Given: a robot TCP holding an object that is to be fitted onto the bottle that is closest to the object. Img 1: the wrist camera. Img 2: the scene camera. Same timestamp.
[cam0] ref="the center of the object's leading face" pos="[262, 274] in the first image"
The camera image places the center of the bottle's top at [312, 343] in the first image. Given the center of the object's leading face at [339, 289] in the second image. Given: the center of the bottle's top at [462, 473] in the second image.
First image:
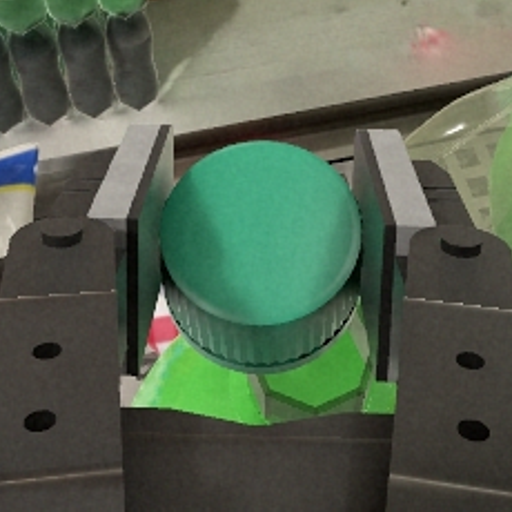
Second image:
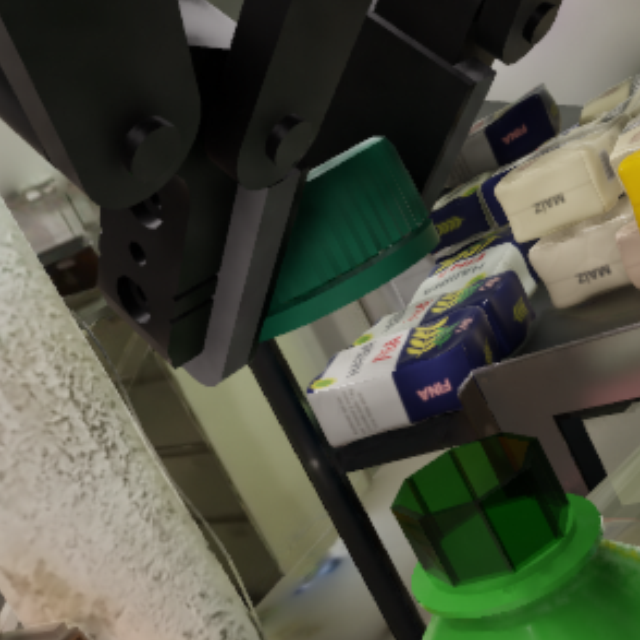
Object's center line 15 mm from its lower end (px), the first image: [260, 228]
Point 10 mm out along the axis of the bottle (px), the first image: [314, 320]
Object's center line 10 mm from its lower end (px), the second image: [307, 227]
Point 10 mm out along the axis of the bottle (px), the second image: [435, 420]
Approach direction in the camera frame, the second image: [0.48, 0.86, 0.19]
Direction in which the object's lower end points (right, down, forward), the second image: [0.47, 0.85, 0.21]
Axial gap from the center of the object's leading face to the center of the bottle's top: 37.2 mm
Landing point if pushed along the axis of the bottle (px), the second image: [452, 504]
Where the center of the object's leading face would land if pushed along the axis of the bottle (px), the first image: [264, 367]

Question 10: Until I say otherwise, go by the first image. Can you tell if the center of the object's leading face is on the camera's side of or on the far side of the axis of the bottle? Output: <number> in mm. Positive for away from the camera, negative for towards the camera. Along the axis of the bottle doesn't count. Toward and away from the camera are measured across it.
-5.0

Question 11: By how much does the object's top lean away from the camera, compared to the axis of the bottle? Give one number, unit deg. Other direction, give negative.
-1
